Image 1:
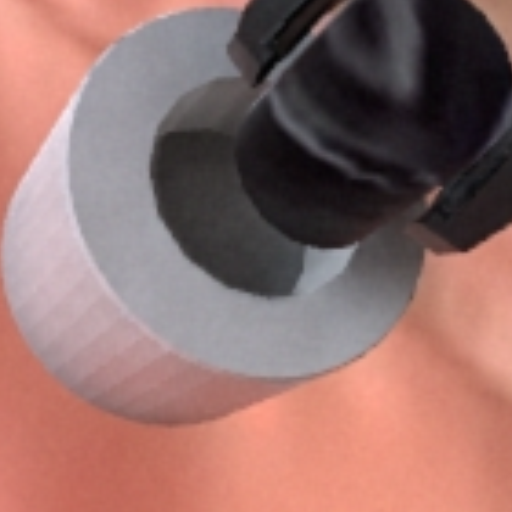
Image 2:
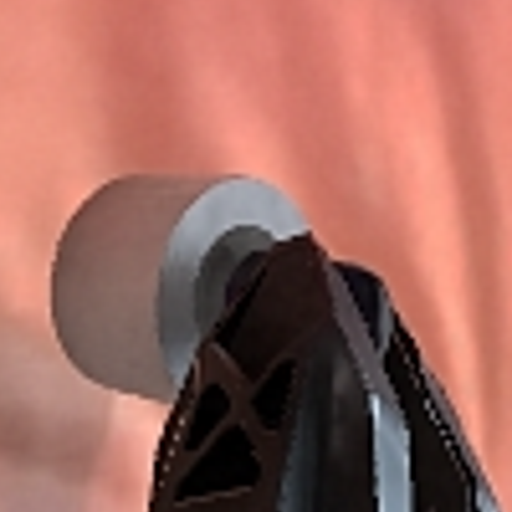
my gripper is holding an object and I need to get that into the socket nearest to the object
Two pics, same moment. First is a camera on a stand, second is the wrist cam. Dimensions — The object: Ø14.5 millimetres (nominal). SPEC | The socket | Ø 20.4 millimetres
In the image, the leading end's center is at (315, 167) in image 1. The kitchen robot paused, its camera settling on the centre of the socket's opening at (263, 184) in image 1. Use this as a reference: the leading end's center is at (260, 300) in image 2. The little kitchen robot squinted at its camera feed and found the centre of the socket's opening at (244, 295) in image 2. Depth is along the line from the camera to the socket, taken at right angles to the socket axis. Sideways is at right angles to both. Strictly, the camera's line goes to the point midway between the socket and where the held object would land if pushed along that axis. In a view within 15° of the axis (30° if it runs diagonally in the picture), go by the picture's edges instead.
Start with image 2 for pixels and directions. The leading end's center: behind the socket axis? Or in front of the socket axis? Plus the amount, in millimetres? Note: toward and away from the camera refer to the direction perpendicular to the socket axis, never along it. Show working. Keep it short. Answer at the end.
Image 2: leading end at (260, 300), socket at (244, 295)
Image 1: leading end at (315, 167), socket at (263, 184)
Let g be the gap along the axis, d the offset away from image 2's camera, and s the offset downward in image 2
s ≈ 0.5 mm
In image 2 it looks 2.3 mm out along the axis: 0.71 g + 0.7 d = 2.3
In image 1 it looks 4.2 mm out along the axis: 0.54 g - 0.39 d + 0.75 s = 4.2
Solving: g = 5.5 mm, d = -2.3 mm
Answer: in front, 2.3 mm
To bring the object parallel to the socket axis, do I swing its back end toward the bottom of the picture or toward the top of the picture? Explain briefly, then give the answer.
Leading end at (260, 300)
20 mm back along its center line: (370, 325)
If it were straight, that would be at (371, 316)
The difference has a component of 9.2 px toward the bottom of the picture
At about 8.03 px/mm, that's 9.2 / 8.03 = 1.1 mm
Its back end leans asin(1.1 / 20) = 3° that way, so its leading end points toward the top of the picture
Answer: up
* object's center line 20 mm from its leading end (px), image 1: (453, 48)
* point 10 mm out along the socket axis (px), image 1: (315, 140)
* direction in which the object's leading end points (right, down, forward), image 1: [-0.48, 0.34, 0.81]
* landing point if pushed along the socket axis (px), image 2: (233, 297)
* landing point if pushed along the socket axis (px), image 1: (286, 190)
